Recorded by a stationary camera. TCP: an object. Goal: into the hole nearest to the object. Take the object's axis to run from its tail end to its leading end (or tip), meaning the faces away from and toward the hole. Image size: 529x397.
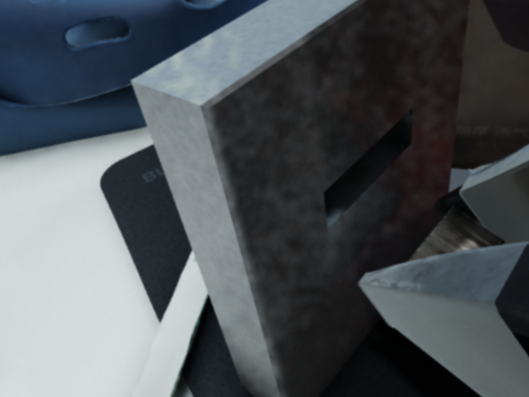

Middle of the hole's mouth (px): [372, 165]
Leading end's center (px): [415, 250]
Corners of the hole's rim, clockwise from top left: [323, 192], [412, 107], [411, 143], [327, 229]
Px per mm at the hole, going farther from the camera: 2.0
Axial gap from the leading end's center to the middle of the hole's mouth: 10.2 mm
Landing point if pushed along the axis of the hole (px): [374, 231]
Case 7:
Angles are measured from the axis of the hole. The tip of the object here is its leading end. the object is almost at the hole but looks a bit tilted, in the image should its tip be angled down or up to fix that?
its tip should be angled down.
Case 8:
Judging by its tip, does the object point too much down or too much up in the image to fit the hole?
up
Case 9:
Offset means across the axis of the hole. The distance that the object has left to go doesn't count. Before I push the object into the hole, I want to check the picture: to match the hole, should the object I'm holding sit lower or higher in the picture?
higher
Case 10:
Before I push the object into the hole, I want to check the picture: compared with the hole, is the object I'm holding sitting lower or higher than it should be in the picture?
lower
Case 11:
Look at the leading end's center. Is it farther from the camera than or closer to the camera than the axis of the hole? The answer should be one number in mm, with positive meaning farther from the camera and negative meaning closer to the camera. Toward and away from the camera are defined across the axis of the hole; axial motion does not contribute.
15.9
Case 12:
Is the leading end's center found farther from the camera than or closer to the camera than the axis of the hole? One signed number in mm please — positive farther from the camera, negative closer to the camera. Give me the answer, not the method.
15.9
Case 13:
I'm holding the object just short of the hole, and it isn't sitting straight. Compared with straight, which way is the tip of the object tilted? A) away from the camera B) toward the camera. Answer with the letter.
B
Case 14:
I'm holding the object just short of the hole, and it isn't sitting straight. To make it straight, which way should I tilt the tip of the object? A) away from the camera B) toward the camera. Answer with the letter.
A
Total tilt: 20°
